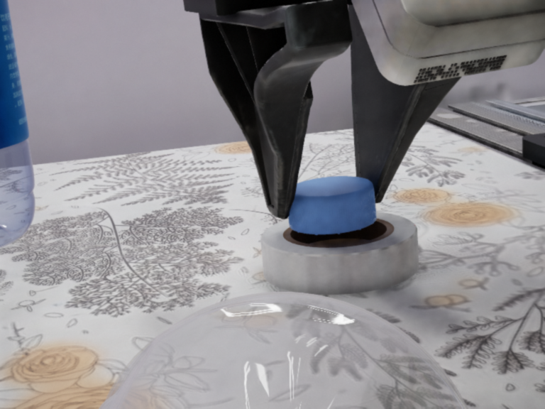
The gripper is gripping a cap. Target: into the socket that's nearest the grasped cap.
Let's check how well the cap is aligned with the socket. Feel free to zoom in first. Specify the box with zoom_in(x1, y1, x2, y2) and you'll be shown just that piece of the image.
zoom_in(250, 110, 430, 290)
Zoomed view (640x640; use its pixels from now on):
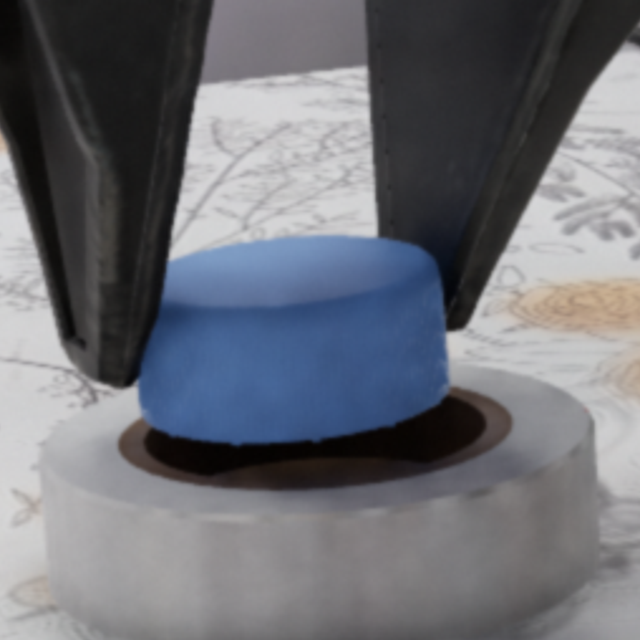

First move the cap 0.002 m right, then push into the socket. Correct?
Yes. It's already straight, so go ahead.
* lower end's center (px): [295, 399]
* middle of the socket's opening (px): [314, 430]
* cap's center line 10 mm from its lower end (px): [286, 306]
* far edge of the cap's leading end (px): [292, 358]
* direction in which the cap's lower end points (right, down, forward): [0.10, 0.96, 0.25]
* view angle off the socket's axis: 74°
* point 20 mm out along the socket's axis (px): [302, 244]
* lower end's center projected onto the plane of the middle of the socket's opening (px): [297, 429]
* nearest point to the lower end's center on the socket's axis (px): [312, 400]
